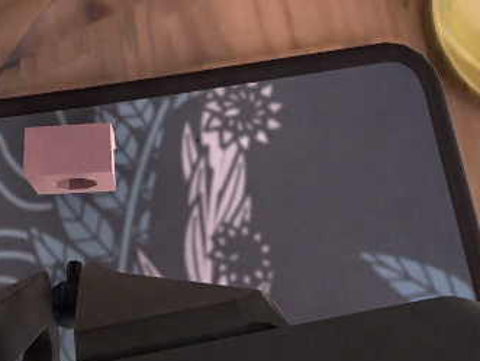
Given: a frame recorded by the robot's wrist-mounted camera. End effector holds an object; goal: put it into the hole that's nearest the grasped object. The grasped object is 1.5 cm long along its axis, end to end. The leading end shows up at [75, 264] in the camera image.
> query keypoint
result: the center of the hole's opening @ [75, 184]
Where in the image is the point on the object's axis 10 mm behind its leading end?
[72, 303]
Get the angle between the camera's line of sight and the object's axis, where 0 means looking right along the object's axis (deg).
60.1°
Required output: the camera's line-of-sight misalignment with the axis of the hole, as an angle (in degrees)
75.4°
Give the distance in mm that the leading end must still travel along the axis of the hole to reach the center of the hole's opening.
18.5 mm
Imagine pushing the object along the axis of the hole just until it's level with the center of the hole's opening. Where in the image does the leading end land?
[73, 191]
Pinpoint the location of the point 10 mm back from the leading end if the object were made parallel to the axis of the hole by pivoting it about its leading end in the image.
[75, 308]
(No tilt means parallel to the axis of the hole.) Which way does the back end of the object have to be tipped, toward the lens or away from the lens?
Away from the lens
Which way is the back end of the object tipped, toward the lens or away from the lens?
Toward the lens
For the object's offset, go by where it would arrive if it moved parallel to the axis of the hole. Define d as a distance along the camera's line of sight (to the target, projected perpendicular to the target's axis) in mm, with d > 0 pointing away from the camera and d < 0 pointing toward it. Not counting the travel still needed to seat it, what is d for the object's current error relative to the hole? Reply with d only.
7.8
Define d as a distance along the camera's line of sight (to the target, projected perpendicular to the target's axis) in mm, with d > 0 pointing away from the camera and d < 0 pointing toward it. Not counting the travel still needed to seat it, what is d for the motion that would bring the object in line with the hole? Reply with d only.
-7.8
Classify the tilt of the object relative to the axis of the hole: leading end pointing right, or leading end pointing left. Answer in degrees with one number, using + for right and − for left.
3.8
